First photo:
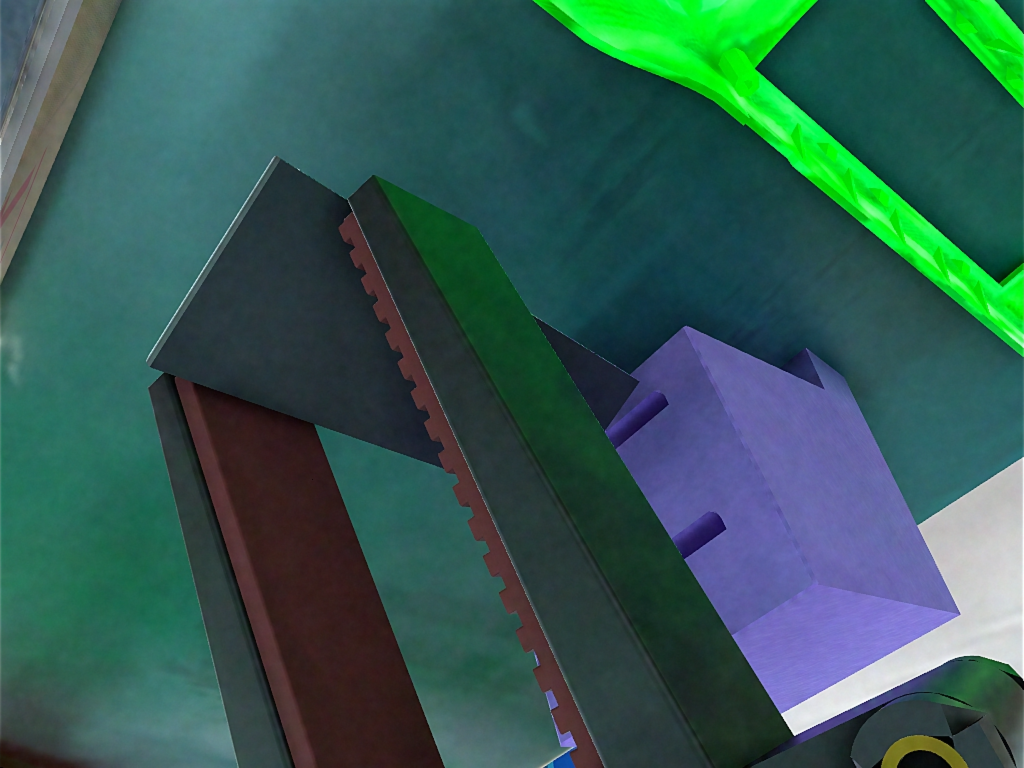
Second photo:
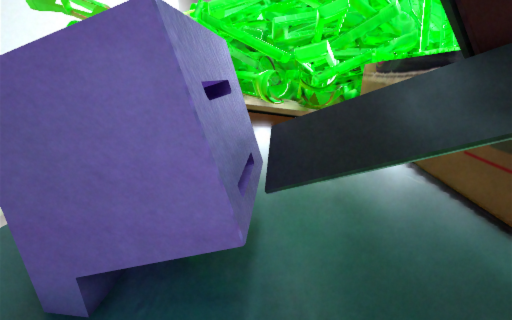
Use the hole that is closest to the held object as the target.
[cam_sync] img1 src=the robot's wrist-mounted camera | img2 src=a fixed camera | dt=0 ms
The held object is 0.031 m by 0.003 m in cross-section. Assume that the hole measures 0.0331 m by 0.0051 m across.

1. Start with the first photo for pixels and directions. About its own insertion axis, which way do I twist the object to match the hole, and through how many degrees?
Clockwise, through 24 degrees.
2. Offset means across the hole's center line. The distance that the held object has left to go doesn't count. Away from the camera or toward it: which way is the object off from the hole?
toward
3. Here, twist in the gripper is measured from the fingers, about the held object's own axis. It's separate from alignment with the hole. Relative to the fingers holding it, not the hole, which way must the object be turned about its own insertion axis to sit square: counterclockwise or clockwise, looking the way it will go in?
Clockwise
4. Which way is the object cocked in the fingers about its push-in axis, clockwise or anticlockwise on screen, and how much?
anticlockwise, 23°
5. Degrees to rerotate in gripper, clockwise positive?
+23°
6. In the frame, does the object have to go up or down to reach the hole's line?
It has to go up in the frame.
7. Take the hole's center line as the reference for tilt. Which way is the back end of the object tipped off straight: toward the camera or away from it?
The back end is tipped toward the camera.
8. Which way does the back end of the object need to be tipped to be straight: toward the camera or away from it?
The back end needs to be tipped away from the camera.
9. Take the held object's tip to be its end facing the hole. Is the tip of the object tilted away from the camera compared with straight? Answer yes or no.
yes
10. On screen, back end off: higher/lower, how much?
Higher, 5°
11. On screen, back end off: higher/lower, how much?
Higher, 5°
